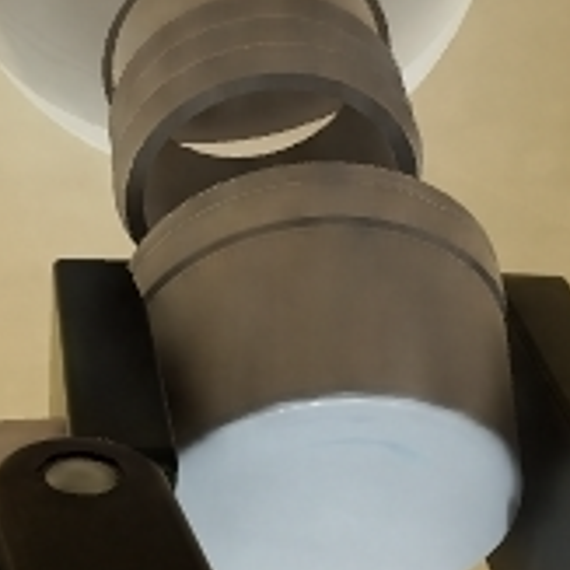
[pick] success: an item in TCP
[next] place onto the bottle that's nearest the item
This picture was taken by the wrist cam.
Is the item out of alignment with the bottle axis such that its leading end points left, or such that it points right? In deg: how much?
3° right
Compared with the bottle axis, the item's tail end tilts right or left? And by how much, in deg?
3° left
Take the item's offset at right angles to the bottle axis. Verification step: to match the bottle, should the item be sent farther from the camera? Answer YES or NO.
NO
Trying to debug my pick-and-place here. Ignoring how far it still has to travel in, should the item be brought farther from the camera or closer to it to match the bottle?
Closer
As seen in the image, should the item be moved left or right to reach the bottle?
Left
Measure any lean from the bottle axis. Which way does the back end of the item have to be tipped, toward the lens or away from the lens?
Toward the lens
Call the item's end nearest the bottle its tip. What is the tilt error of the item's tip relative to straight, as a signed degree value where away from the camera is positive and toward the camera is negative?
-7°
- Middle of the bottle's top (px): (271,196)
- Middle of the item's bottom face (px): (306,298)
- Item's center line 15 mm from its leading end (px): (324,433)
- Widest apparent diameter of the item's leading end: 382 px
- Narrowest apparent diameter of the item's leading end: 256 px
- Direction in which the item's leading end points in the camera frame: [-0.01, -0.73, 0.68]
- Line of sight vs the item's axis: 48°
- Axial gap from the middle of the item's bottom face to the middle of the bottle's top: 3.5 mm
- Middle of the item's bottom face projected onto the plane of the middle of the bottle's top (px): (301,272)
